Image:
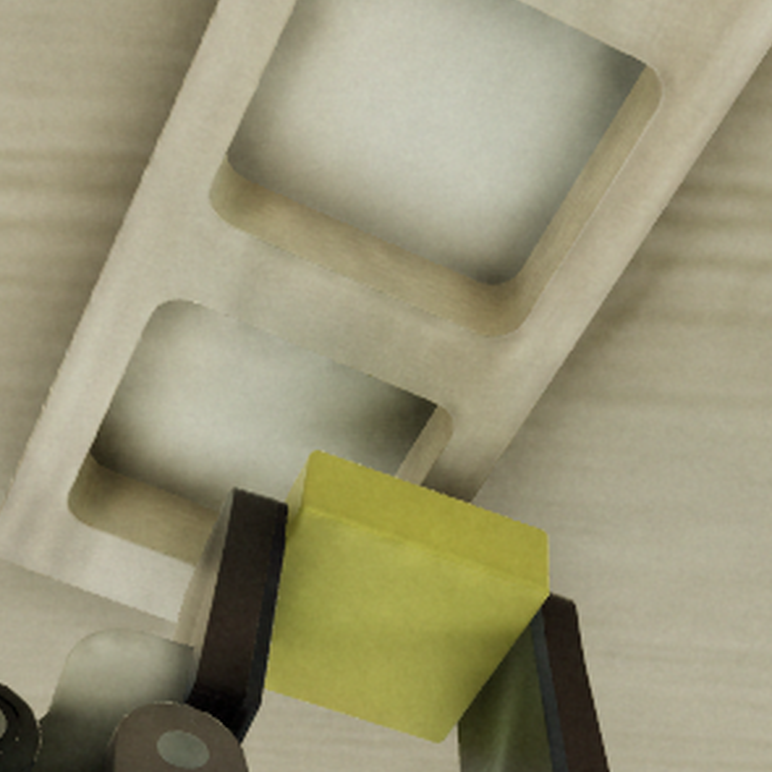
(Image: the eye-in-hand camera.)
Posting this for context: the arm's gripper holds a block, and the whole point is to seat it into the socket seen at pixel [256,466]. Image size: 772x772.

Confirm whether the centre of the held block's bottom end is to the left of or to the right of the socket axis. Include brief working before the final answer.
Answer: Leading end at (383, 570), socket at (256, 466)
Gap along the axis ≈ 7.5 mm
Pushed straight in, it lands at (387, 530)
Its miss has a component of 139.6 px right
Scale that way ≈ 7.77 px/mm
Offset = 139.6 / 7.77 = 18.0 mm
=> right

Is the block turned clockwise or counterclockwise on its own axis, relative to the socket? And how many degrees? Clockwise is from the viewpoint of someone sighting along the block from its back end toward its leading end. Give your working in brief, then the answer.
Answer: Across its leading end, its midline runs from (266, 530) to (496, 608)
Matched to the socket, that would run from (268, 527) to (494, 611)
So it's rolled about 2° counterclockwise
=> 2° counterclockwise

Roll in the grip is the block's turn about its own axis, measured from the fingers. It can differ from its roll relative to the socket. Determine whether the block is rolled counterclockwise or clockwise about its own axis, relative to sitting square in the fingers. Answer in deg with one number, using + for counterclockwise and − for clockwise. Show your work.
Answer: Across its leading end, its midline runs from (266, 530) to (496, 608)
Square in the fingers, that would run from (267, 529) to (496, 608)
So it's rolled about 0°
=> 0

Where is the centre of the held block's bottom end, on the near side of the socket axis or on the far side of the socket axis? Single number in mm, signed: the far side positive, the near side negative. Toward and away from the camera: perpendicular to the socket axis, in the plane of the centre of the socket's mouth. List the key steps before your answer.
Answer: Leading end at (383, 570), socket at (256, 466)
Gap along the axis ≈ 7.5 mm
Pushed straight in, it lands at (387, 530)
Its miss has a component of 44.2 px to the far side
Scale that way ≈ 5.93 px/mm
Offset = 44.2 / 5.93 = 7.5 mm
=> 7.5
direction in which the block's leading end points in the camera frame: [0.03, -0.58, 0.81]
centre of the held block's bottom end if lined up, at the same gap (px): (247, 505)
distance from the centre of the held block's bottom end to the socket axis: 19.5 mm
